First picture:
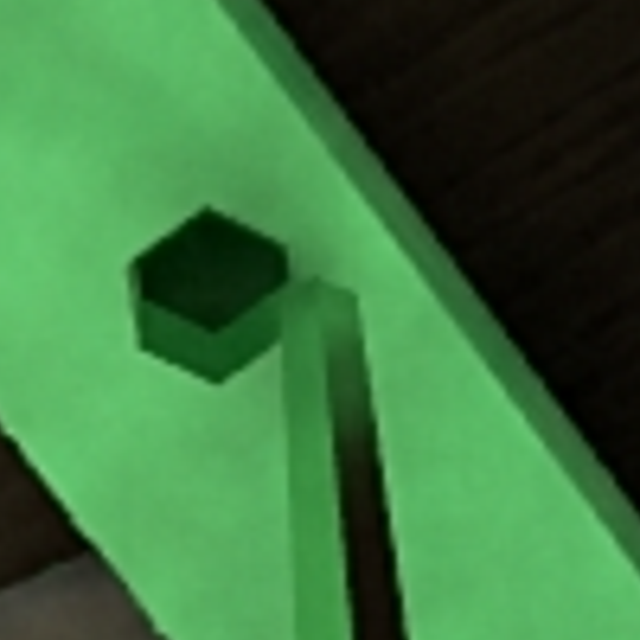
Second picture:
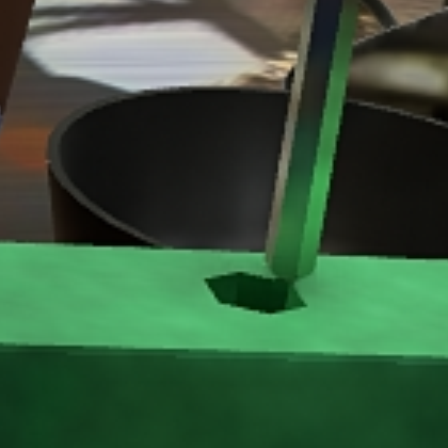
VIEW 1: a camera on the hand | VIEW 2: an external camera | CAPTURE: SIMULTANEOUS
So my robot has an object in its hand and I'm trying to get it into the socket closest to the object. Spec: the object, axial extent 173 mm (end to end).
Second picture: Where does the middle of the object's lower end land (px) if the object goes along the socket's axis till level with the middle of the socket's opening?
(287, 277)
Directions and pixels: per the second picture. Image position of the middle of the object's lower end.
(287, 273)
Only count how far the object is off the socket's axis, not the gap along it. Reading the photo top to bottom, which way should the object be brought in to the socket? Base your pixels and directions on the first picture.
Toward the top
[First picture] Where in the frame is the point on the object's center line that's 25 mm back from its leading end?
(351, 411)
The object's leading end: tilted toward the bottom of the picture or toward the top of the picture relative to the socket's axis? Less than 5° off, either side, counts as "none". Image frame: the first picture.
none
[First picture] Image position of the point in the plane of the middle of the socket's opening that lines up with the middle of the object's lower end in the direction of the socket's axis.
(319, 316)
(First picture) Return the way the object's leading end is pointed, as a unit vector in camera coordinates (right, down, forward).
[-0.14, -0.12, 0.98]
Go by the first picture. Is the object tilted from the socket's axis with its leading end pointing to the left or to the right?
Left
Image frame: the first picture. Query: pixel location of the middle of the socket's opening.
(211, 296)
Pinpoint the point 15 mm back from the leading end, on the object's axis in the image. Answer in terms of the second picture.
(311, 111)
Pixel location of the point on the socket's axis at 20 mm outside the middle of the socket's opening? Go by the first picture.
(214, 385)
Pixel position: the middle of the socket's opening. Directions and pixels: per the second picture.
(255, 292)
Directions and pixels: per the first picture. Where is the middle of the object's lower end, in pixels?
(319, 318)
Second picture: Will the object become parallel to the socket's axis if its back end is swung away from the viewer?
No
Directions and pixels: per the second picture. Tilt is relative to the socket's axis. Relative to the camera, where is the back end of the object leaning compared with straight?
Away from the camera
